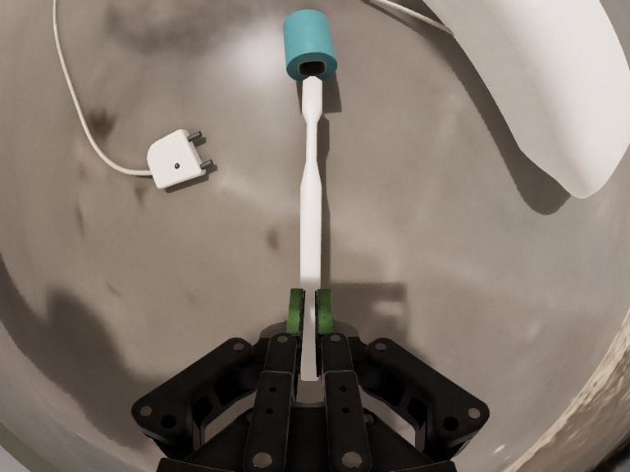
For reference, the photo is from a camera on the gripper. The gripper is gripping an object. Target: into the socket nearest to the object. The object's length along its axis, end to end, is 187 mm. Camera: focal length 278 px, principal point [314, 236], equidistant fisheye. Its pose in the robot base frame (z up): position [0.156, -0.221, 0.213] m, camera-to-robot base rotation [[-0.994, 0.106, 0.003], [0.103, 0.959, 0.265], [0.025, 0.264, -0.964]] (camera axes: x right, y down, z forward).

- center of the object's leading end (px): [312, 77]
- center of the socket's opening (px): [312, 68]
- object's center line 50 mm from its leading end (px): [311, 152]
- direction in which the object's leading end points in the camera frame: [0.01, -1.00, -0.04]
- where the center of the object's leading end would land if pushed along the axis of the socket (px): [312, 75]
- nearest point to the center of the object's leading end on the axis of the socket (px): [312, 70]

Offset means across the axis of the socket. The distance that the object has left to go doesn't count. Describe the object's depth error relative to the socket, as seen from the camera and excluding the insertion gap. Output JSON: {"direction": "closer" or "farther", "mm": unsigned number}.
{"direction": "farther", "mm": 7.1}

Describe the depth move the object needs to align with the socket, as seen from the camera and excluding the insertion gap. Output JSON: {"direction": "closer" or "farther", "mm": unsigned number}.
{"direction": "closer", "mm": 7.1}

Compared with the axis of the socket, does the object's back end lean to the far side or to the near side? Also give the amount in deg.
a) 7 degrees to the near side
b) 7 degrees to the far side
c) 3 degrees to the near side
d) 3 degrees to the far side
b

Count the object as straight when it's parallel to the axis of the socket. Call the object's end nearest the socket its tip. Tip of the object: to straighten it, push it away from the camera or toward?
Away

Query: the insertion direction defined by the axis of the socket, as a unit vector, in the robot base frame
[0.00, -0.94, -0.35]

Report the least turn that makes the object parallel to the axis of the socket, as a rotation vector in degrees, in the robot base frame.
[7, -2, 6]

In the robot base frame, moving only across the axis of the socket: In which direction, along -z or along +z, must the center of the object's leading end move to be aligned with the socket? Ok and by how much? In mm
+z, 6.6 mm
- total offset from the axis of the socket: 7.1 mm
